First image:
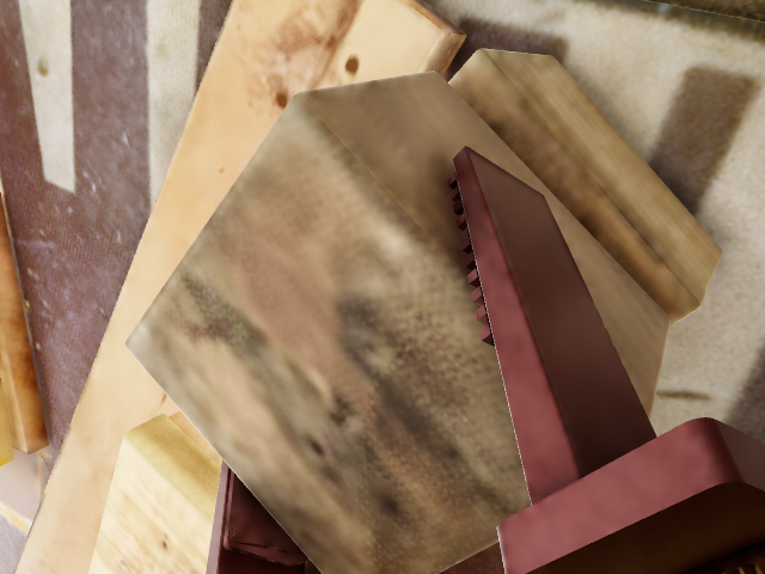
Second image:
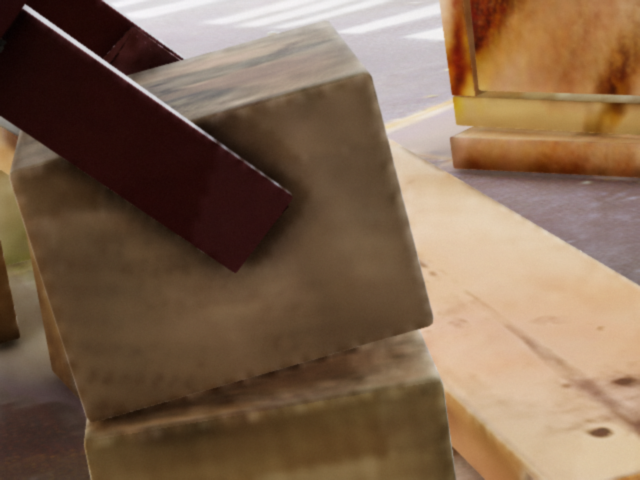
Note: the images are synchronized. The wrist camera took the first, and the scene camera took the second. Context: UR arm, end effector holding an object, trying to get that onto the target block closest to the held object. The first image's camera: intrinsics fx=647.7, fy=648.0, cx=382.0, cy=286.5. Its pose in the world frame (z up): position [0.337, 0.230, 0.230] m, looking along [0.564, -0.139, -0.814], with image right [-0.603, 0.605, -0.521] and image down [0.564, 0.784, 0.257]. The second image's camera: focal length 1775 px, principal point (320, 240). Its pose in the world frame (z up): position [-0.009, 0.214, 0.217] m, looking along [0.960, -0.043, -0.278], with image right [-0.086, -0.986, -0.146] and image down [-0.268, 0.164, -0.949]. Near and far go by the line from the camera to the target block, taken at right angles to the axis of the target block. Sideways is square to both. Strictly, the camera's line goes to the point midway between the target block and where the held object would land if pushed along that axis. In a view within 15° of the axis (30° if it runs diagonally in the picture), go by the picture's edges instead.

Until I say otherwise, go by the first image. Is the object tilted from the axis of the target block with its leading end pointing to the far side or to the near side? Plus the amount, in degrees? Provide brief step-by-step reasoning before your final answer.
If it were straight, the object would be seen about 31° from end-on
It's seen about 30° from end-on
Its back end leans 31 - 30 = 1° to the near side, so its leading end points to the far side
So: 1 deg to the far side
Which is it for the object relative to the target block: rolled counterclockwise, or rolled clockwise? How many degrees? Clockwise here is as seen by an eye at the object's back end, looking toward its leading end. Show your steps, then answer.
Across its leading end, its midline runs from (345, 177) to (551, 400)
Matched to the target block, that would run from (348, 175) to (548, 402)
So it's rolled about 1° counterclockwise
So: 1 deg counterclockwise
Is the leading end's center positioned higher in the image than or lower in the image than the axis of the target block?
Lower
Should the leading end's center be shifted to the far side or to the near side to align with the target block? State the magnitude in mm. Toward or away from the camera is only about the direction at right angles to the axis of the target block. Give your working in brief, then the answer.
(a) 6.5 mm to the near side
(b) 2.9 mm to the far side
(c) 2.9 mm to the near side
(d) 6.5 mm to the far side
The first image: leading end at (447, 287), target block at (470, 270)
The second image: leading end at (250, 322), target block at (254, 350)
Let g be the gap along the axis, d the offset away from the first image's camera, and s the offset downward in the first image
s ≈ 0.9 mm
In the first image it looks 8.2 mm out along the axis: 0.47 g + 0.88 d = 8.2
In the second image it looks 7.2 mm out along the axis: 0.94 g + 0.33 d + 0.05 s = 7.2
Solving: g = 5.3 mm, d = 6.5 mm
So: a
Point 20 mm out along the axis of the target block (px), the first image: (439, 288)
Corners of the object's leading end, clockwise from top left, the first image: (436, 67), (673, 319), (455, 464), (275, 263)
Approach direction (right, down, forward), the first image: [0.52, -0.26, 0.81]
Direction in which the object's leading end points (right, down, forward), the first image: [0.45, -0.34, 0.83]
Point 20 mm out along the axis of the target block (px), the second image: (242, 277)
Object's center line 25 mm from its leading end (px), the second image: (224, 233)
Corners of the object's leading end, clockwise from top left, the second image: (92, 319), (386, 236), (436, 326), (88, 426)
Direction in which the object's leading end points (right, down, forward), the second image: [0.25, 0.92, 0.29]
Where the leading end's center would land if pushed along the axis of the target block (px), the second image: (253, 342)
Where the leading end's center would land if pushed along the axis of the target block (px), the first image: (455, 282)
